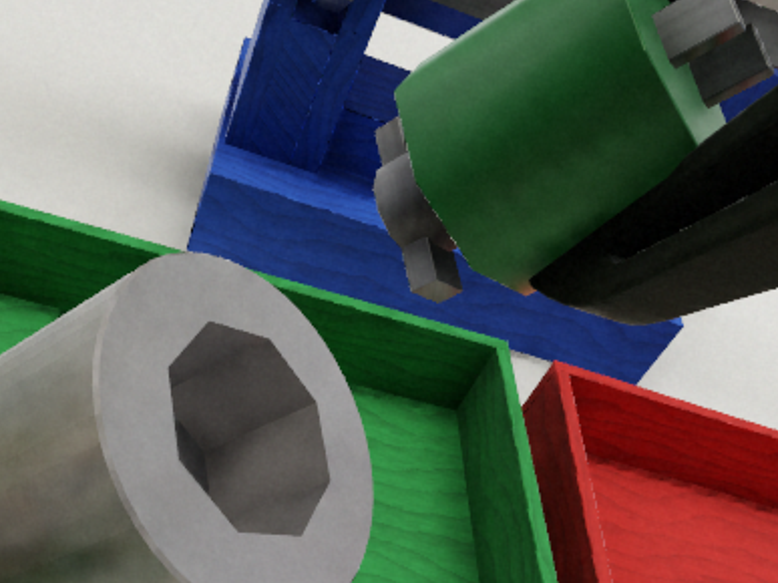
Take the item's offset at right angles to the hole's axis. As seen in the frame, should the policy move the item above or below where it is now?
Below
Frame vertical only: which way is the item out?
Toward the top
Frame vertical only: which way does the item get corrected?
Toward the bottom
